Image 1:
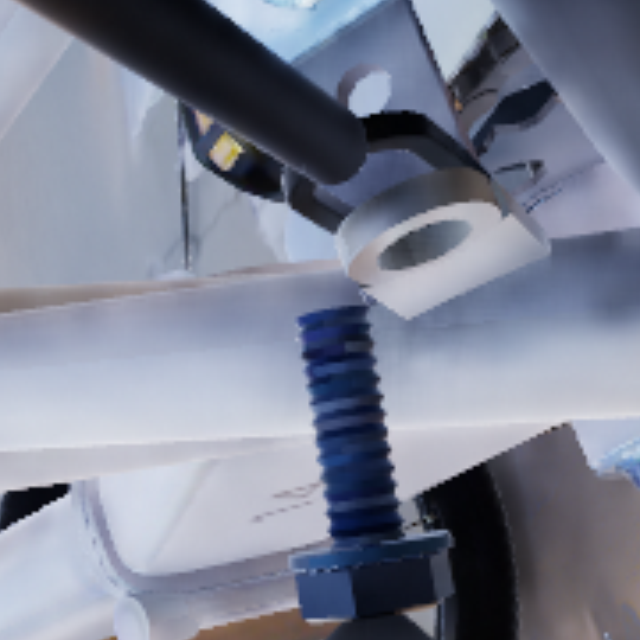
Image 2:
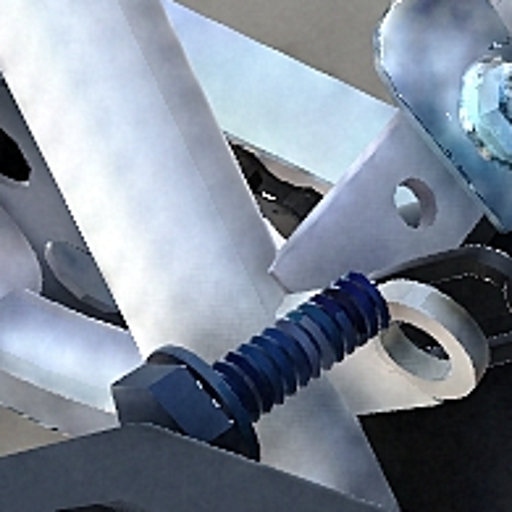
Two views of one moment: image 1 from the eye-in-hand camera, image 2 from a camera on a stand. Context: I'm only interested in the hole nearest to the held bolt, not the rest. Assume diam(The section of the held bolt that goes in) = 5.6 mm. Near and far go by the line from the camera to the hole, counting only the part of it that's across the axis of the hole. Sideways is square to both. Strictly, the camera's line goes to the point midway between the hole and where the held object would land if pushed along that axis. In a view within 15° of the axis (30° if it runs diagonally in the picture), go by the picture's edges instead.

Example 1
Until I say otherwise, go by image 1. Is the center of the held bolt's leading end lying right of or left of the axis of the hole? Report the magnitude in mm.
Left, 8.1 mm
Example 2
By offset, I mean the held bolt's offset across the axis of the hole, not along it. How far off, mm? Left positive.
8.1 mm
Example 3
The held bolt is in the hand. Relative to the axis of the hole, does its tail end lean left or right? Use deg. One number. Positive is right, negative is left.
-11
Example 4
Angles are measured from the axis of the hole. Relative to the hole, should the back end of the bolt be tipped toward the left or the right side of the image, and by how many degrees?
Toward the right side, 11 degrees
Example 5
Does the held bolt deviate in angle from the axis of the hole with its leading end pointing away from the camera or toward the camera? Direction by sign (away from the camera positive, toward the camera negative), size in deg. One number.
-10
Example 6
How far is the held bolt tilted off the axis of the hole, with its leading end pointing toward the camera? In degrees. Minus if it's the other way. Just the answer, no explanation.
10
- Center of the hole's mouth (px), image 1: x=424, y=245
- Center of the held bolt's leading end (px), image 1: x=331, y=314
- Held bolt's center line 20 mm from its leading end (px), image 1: x=375, y=584
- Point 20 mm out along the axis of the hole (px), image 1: x=520, y=498
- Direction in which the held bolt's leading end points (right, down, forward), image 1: [-0.15, -0.99, 0.06]
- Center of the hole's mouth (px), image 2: x=415, y=351
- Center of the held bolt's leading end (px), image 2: x=365, y=301
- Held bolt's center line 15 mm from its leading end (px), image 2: x=227, y=397
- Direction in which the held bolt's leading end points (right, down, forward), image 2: [0.63, -0.53, 0.57]
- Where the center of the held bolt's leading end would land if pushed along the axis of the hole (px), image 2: x=381, y=281
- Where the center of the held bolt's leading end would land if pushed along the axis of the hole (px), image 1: x=320, y=283
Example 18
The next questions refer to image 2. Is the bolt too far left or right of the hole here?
left
